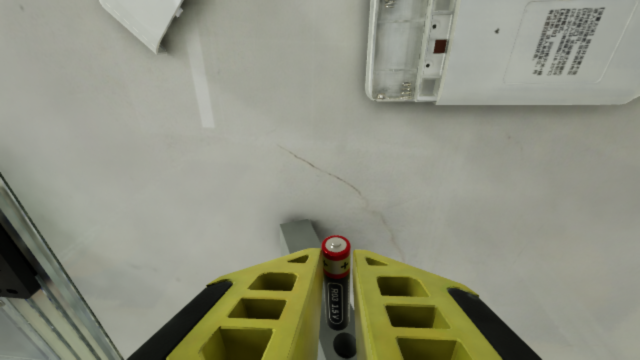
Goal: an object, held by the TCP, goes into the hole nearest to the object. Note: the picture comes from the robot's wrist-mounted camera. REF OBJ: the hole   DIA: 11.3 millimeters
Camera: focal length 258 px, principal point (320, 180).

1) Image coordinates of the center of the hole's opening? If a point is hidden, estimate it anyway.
(345, 345)
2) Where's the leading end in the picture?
(337, 319)
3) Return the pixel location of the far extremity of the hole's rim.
(347, 332)
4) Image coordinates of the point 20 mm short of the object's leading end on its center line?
(337, 289)
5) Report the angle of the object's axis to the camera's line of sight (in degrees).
31.8
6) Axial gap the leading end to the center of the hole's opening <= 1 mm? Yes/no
no
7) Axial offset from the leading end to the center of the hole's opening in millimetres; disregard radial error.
15.3 mm
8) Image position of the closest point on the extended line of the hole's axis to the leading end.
(348, 325)
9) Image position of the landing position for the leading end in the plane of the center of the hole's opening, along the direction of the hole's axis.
(335, 339)
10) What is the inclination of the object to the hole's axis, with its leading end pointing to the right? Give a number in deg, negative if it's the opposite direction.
5.1
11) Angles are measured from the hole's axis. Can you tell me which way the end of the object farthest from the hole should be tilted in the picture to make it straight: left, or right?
Right
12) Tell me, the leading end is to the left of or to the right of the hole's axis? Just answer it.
left
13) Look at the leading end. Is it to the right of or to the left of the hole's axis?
left
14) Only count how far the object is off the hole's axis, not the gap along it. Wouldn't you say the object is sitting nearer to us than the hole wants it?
No
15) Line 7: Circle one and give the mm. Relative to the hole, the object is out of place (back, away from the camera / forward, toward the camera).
Back, away from the camera, 1.1 mm
